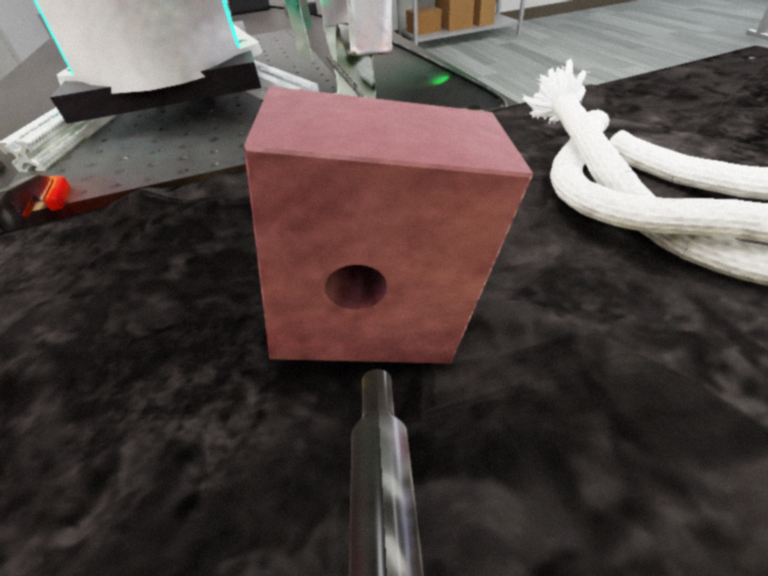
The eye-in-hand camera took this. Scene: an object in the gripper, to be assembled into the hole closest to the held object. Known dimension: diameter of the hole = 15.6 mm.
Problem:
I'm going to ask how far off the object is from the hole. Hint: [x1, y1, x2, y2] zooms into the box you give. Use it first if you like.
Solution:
[120, 80, 560, 520]
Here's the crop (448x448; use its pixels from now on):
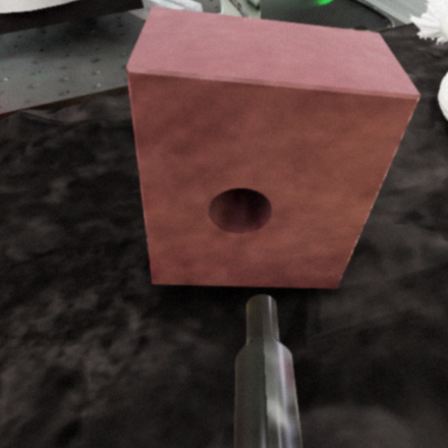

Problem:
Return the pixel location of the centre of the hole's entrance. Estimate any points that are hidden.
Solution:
[240, 212]

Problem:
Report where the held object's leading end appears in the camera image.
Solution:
[261, 304]

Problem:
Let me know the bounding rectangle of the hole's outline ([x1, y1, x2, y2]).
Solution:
[208, 188, 272, 233]

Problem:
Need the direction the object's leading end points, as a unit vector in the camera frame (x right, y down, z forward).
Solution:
[-0.05, -0.56, 0.83]

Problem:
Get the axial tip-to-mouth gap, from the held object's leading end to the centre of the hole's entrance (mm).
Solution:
25.5 mm

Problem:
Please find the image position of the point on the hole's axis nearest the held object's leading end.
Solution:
[242, 301]

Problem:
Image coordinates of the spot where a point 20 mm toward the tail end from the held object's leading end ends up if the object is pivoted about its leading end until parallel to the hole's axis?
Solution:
[267, 407]

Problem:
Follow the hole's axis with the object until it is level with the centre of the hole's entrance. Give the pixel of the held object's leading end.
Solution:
[256, 216]

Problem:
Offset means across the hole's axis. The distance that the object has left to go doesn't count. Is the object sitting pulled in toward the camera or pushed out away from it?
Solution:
Pushed out away from the camera, 1.6 mm.

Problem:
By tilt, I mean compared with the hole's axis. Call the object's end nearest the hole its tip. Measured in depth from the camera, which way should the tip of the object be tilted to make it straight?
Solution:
Toward the camera

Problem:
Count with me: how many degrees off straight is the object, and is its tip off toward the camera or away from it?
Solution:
11 degrees, away from the camera.
